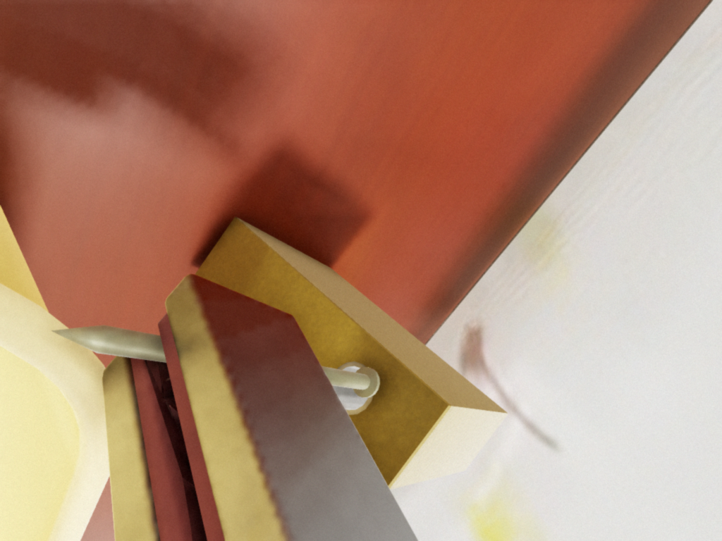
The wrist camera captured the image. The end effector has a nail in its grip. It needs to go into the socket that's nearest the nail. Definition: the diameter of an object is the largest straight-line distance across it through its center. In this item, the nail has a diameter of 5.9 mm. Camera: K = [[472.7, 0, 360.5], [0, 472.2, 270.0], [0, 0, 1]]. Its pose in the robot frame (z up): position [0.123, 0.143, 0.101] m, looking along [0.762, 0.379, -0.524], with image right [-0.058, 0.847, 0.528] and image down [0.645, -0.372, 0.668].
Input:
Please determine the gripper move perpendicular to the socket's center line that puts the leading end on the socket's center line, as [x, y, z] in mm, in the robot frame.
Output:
[3.6, -4.6, -3.9]

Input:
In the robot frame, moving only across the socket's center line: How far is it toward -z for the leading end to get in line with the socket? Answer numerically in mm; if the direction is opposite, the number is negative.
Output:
3.9

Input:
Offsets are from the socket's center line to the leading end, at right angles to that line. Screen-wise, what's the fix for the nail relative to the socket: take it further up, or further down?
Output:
Take it further down on the screen.

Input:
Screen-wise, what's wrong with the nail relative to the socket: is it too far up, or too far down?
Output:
It's too far up on the screen.

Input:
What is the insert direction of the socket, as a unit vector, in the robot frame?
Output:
[0.79, 0.61, 0.00]

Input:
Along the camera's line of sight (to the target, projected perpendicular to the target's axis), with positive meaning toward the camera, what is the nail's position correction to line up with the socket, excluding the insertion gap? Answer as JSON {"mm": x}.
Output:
{"mm": -6.9}

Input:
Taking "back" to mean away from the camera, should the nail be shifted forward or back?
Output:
back

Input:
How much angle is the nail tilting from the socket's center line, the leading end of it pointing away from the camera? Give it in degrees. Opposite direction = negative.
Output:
-3

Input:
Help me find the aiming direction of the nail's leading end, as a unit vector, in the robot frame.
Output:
[0.76, 0.65, 0.04]

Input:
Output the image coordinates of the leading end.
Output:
(366, 382)

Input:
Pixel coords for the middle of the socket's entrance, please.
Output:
(351, 387)

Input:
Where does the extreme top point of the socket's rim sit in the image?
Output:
(354, 366)

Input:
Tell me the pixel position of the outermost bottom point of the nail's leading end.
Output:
(364, 397)

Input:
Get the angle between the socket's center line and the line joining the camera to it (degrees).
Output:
30°

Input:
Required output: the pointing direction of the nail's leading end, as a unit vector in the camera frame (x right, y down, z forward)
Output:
[0.52, 0.28, 0.81]

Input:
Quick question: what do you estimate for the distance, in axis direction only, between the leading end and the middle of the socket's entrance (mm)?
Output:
6.2 mm

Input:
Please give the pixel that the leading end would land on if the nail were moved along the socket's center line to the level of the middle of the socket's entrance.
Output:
(380, 384)
